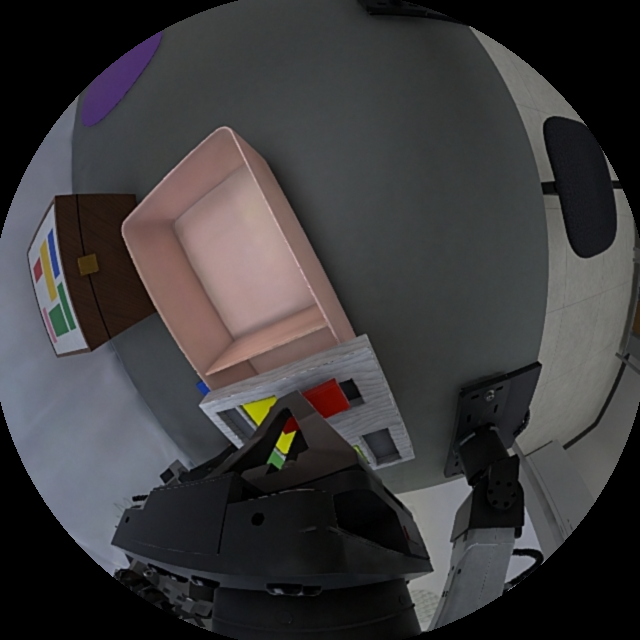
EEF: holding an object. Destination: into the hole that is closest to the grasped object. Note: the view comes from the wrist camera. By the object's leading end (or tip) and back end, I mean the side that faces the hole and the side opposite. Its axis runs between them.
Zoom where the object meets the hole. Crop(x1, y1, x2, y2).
crop(200, 310, 390, 500)
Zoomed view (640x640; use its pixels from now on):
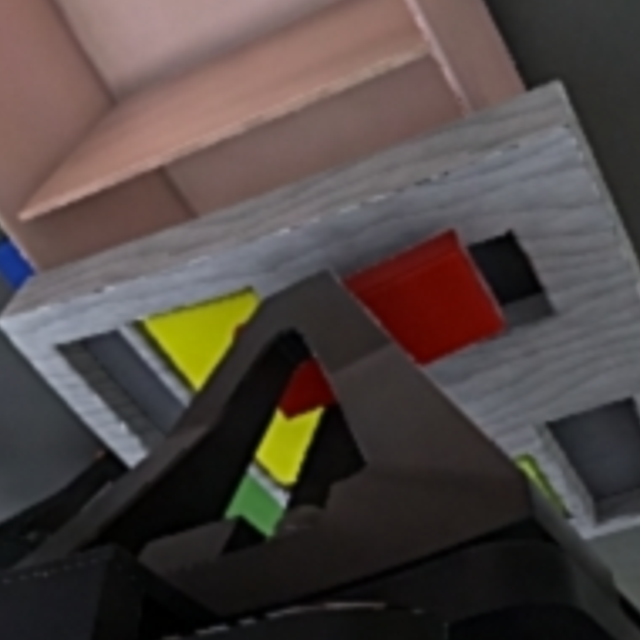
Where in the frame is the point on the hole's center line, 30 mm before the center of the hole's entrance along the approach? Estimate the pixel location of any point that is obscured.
[403, 443]
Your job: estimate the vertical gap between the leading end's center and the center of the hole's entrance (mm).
5
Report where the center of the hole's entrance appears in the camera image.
[418, 314]
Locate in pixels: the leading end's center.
[366, 318]
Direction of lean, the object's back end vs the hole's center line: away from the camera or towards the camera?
towards
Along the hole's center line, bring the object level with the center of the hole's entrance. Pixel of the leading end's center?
[369, 298]
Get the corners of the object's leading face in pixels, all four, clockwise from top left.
[233, 325], [453, 225], [500, 305], [289, 396]
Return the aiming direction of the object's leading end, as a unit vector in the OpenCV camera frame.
[-0.07, -0.26, 0.96]
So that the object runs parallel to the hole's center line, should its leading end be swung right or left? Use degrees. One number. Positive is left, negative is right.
-8
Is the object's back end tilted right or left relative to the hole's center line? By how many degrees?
8 deg right
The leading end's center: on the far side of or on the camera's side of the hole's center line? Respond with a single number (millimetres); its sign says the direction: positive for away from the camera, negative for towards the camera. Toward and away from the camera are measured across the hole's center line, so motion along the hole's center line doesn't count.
-2
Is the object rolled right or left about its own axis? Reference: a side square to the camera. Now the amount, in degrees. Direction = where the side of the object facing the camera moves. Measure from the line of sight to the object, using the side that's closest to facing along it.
27 deg left
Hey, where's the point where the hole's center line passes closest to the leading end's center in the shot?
[416, 334]
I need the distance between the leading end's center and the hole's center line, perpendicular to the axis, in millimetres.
9
